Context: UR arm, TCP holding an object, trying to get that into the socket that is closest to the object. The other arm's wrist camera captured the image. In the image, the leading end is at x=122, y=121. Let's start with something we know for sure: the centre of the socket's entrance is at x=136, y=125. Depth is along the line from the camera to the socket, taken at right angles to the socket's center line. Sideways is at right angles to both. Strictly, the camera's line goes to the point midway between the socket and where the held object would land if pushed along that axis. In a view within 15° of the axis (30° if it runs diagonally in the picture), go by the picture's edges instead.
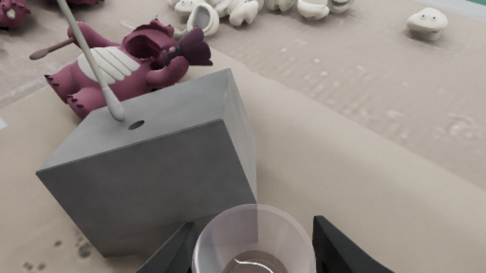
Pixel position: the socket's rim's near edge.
x=138, y=127
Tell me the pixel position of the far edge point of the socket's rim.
x=134, y=122
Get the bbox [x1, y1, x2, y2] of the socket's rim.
[128, 120, 144, 129]
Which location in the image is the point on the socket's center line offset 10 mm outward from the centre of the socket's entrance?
x=122, y=100
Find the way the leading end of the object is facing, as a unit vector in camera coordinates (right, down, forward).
[0.31, 0.87, 0.38]
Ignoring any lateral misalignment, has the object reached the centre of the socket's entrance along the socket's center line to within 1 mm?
yes
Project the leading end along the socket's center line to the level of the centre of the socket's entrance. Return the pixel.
x=122, y=122
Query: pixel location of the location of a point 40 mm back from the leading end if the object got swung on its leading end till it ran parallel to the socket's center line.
x=61, y=16
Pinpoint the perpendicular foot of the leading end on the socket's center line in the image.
x=136, y=124
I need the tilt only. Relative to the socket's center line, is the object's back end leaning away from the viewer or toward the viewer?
away
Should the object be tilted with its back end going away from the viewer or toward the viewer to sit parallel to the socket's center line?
toward
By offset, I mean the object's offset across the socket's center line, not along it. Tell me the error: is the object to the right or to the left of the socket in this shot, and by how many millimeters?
To the left, 3.7 millimeters
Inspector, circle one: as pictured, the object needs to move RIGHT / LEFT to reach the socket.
Right
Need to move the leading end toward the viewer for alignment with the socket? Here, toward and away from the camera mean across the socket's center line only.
yes
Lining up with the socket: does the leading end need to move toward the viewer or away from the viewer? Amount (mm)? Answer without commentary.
toward, 9.6 mm
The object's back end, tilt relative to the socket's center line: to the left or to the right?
right
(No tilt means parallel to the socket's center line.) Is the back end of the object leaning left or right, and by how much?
Right, 3°
